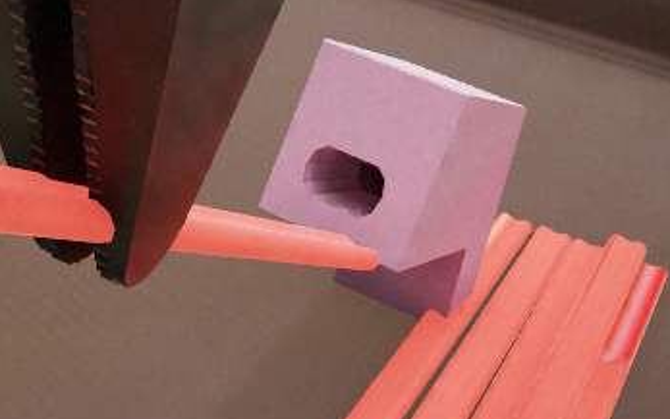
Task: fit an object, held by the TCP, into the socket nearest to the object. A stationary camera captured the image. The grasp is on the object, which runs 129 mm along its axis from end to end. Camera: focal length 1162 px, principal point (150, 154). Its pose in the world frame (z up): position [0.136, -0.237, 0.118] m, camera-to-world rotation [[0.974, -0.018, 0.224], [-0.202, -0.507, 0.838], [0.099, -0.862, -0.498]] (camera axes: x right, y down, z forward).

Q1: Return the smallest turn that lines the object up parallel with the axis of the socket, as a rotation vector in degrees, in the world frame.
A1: [5, -5, 0]
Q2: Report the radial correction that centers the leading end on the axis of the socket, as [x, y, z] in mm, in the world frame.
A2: [-2.1, 5.9, 6.4]
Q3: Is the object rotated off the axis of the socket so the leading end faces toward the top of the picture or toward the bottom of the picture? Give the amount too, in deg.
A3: 6 degrees down
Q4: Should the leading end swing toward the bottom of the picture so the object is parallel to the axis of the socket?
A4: No
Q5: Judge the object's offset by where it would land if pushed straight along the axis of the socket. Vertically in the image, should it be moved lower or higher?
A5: Higher
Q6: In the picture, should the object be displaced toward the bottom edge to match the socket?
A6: No
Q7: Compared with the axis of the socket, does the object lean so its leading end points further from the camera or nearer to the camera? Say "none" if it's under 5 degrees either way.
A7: none
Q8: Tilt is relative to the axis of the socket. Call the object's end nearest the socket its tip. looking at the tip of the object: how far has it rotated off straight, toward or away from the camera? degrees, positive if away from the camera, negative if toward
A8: +3°
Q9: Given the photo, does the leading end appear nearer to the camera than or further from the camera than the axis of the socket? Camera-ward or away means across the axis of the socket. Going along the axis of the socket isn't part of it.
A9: Nearer
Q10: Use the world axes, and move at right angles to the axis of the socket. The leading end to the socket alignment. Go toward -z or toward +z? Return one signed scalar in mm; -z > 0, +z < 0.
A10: -6.4
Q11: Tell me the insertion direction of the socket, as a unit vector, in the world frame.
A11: [0.64, 0.66, -0.40]
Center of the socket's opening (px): (342, 181)
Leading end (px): (354, 252)
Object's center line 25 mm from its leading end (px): (292, 243)
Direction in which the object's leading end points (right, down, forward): [0.41, 0.12, 0.91]
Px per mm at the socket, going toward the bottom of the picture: 7.9
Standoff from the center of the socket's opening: 5.0 mm
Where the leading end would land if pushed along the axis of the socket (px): (365, 249)
